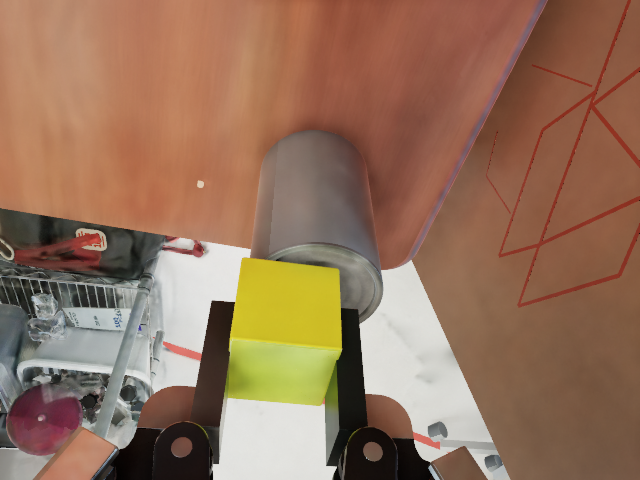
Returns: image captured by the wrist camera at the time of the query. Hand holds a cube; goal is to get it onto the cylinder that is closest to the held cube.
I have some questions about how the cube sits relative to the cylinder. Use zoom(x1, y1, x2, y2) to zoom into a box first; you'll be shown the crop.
zoom(110, 120, 460, 470)
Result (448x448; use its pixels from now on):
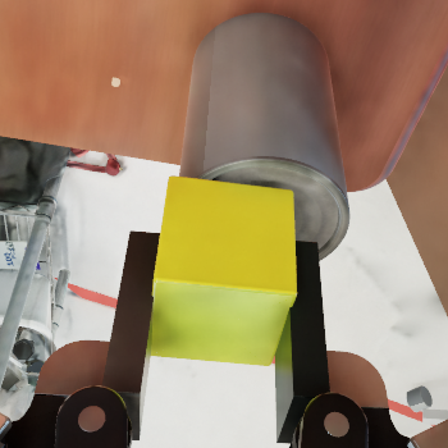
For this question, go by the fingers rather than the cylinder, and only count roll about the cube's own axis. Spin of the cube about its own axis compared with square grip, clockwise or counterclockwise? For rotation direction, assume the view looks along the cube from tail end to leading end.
clockwise
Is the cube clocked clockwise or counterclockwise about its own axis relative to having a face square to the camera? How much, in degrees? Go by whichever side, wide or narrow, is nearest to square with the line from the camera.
clockwise, 5°
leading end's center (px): (223, 222)
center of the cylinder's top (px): (262, 220)
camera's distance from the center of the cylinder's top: 16.5 cm
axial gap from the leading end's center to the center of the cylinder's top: 1.4 mm
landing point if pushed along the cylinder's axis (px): (223, 218)
